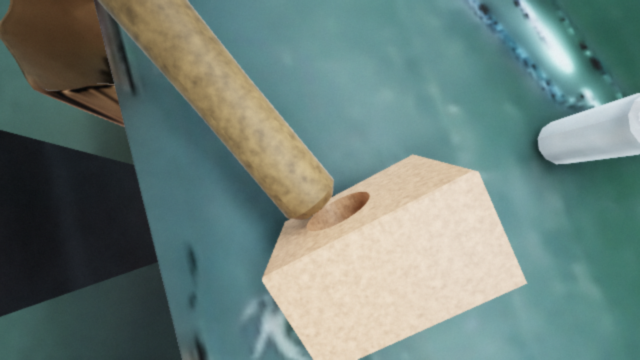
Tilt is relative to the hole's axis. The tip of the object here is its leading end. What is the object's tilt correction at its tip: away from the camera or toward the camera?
The tip needs 4° toward the camera.
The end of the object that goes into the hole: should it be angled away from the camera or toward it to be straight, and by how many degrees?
Toward the camera, 4°
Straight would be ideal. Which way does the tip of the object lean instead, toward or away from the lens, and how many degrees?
Away from the lens, 4°
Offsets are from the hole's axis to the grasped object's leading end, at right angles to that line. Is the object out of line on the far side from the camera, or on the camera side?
On the far side from the camera, 4.0 mm.
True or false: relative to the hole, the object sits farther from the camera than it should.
True
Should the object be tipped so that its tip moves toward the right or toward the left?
Its tip should move toward the left.
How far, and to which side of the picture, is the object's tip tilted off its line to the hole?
10° to the right
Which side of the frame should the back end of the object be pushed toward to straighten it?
Right
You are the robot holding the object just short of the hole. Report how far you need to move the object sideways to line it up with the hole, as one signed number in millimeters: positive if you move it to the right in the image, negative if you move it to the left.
+5.0 mm
